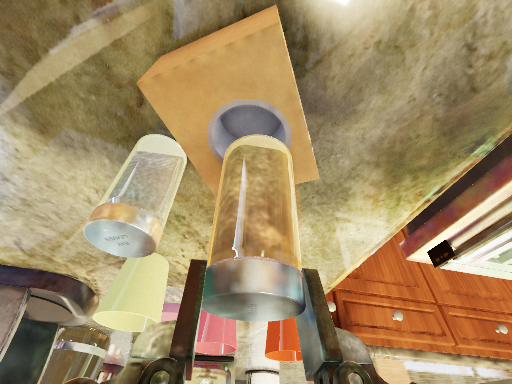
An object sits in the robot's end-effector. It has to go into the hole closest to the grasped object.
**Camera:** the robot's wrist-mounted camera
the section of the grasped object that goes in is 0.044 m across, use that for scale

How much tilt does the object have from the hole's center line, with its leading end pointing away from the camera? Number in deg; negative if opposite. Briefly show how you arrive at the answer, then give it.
If it were straight, the object would be seen about 38° from end-on
It's seen about 43° from end-on
Its back end leans 43 - 38 = 5° further from the camera, so its leading end points nearer to the camera
So: -5
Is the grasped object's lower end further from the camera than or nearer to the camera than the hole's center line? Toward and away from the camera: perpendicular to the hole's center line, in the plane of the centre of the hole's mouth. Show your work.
Leading end at [258, 159], hole at [249, 139]
Gap along the axis ≈ 3.9 mm
Pushed straight in, it lands at [258, 156]
Its miss has a component of 15.8 px further from the camera
Scale that way ≈ 1.28 px/mm
Offset = 15.8 / 1.28 = 12.3 mm
So: Further
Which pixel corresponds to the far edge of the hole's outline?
[248, 168]
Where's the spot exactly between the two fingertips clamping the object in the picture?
[251, 272]
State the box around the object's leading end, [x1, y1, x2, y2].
[225, 132, 290, 181]
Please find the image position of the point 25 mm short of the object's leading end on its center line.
[256, 188]
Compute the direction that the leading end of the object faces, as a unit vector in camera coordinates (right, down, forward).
[0.03, -0.77, 0.64]
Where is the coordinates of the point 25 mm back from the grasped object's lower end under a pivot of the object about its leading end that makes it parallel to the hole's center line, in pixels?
[257, 186]
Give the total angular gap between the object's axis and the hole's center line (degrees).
5
